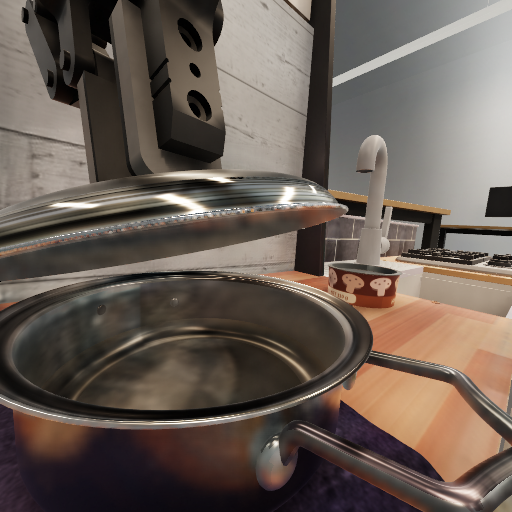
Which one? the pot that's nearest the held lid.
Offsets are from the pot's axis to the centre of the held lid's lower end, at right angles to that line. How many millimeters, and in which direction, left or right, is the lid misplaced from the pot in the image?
6 mm, left
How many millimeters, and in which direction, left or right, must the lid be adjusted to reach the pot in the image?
6 mm, right
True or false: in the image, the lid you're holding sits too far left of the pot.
True
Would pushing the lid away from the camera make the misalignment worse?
No
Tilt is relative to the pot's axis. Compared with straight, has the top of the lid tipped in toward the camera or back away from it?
It has tipped 10 degrees back away from the camera.
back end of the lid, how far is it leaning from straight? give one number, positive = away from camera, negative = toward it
+10°
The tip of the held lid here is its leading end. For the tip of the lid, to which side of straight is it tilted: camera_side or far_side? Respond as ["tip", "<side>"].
["tip", "camera_side"]
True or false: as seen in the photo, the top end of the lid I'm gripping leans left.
True
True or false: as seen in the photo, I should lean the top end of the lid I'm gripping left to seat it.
False
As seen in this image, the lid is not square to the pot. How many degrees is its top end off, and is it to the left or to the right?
13 degrees, to the left
